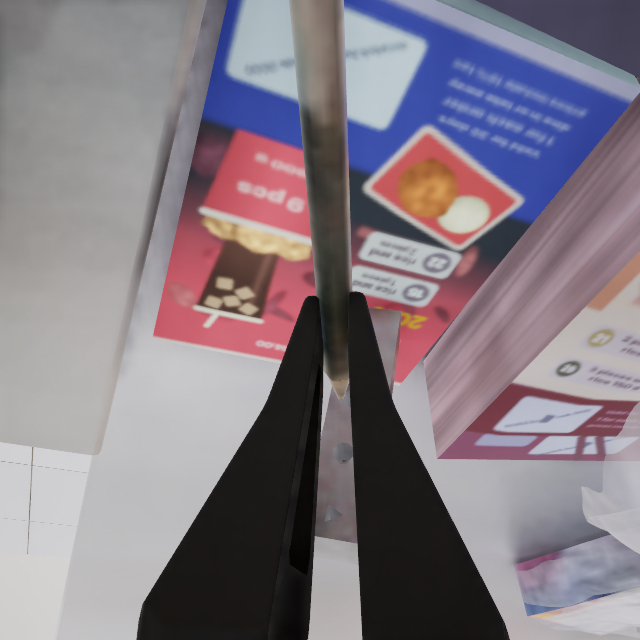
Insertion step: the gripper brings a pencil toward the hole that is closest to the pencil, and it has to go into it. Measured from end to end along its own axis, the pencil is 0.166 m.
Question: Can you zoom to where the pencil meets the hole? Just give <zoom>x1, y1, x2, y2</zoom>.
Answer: <zoom>260, 340, 440, 520</zoom>
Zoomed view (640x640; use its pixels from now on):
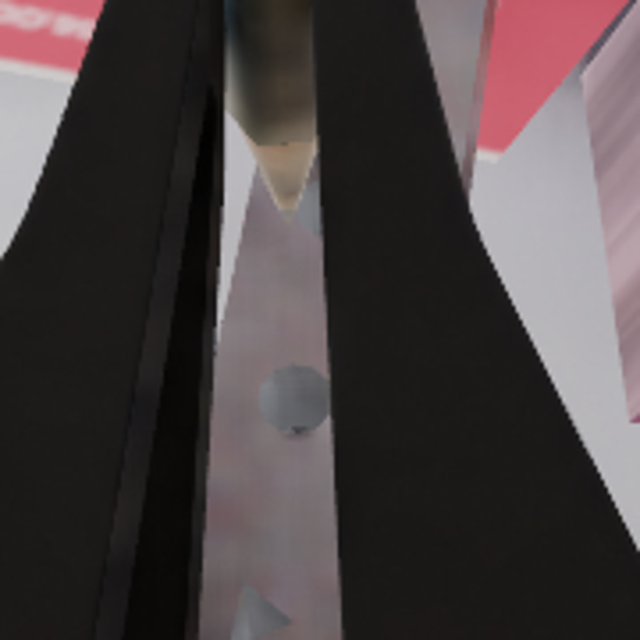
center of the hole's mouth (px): [295, 398]
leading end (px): [288, 228]
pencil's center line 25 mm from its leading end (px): [276, 28]
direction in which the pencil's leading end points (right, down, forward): [0.06, 0.68, 0.73]
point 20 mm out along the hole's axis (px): [286, 284]
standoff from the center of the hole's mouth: 0.0192 m
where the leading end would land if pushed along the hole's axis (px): [297, 341]
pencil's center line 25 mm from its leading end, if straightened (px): [275, 49]

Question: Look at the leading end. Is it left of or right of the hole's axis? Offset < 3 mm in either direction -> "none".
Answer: none

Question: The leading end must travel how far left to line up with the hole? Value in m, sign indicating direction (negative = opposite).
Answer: 0.0005

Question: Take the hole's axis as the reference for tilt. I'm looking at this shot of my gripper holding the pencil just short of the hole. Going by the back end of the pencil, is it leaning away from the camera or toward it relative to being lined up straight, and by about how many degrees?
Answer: Away from the camera, 4°

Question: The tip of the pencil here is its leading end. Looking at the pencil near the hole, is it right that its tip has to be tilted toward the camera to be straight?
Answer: No

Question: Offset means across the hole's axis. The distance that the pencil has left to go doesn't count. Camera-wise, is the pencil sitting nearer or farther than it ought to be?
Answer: farther
